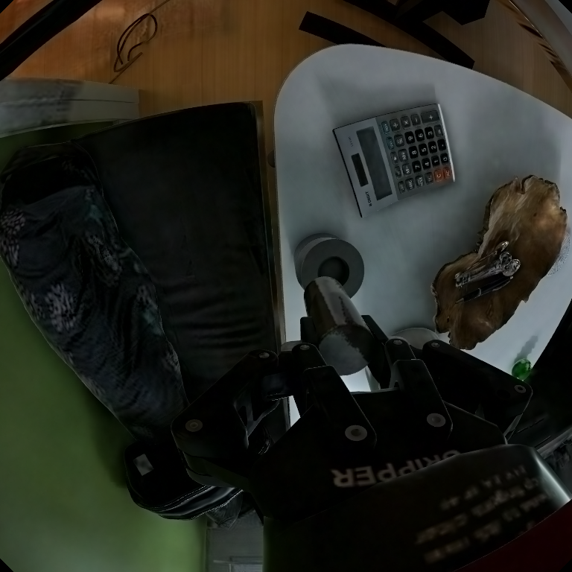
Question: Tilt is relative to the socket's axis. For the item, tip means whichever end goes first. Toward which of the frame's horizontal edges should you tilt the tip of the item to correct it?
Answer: Toward the bottom edge

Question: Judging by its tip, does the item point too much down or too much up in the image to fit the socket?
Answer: up

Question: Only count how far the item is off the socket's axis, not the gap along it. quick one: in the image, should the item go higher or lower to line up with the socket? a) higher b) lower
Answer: a

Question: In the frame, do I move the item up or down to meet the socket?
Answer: up

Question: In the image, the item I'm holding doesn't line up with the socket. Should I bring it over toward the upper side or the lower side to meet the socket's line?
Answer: upper

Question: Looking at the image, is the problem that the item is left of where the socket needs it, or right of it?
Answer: It's left of it.

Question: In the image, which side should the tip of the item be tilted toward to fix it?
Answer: Left

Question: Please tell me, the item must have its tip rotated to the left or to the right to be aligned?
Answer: To the left.
